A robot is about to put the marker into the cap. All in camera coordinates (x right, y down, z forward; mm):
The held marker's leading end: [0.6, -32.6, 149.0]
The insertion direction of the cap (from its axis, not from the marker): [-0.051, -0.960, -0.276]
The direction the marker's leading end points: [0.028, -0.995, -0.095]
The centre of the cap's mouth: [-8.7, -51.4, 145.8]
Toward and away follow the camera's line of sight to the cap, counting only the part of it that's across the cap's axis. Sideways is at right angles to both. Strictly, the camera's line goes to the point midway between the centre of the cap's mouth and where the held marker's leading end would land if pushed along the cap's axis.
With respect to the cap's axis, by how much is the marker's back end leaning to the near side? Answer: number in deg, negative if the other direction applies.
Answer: 10.5
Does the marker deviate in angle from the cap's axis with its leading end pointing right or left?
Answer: Right
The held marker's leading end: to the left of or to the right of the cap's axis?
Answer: Right
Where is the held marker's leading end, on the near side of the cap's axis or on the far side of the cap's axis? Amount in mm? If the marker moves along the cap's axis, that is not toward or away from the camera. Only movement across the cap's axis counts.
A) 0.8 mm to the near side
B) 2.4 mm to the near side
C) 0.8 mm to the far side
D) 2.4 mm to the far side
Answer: B
